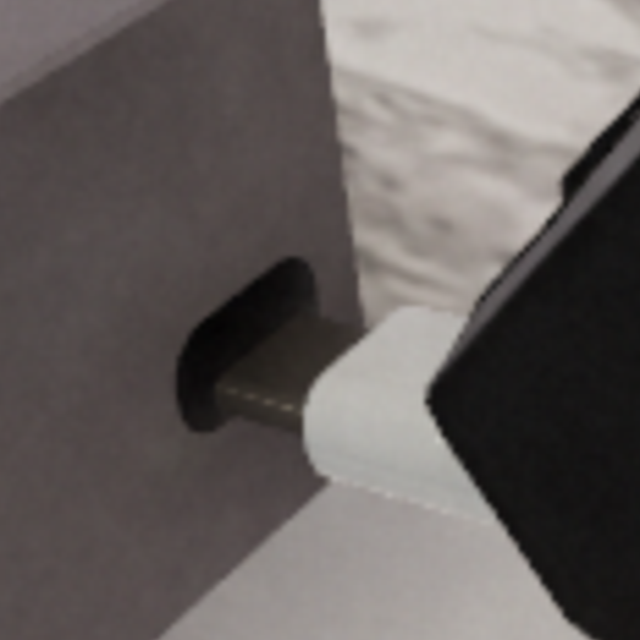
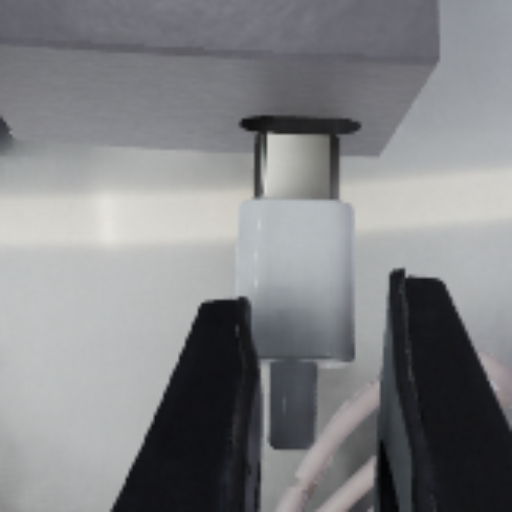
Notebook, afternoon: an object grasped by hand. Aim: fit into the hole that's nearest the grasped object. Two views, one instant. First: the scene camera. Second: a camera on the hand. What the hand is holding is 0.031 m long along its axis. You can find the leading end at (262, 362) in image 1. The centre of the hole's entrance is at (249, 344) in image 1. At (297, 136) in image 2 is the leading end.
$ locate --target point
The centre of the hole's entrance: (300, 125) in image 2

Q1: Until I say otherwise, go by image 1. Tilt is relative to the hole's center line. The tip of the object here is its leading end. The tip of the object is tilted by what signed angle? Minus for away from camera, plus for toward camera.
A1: -4°
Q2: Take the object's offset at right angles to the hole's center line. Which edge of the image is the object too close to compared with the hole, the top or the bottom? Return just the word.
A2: bottom
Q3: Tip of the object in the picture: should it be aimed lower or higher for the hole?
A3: higher
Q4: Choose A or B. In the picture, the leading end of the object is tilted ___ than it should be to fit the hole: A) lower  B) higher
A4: A
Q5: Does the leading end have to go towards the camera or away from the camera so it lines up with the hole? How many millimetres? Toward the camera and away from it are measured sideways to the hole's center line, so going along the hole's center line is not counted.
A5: 0 mm
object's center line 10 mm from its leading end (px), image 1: (412, 400)
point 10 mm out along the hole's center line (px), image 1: (400, 398)
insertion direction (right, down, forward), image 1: [-0.78, -0.28, 0.57]
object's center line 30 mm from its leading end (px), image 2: (292, 443)
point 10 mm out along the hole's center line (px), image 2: (297, 226)
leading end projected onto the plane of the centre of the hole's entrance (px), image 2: (297, 127)
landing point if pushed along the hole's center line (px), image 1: (249, 357)
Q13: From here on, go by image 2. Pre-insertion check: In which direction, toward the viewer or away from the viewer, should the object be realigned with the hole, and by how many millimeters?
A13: Toward the viewer, 1 mm
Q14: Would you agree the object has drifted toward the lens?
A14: No
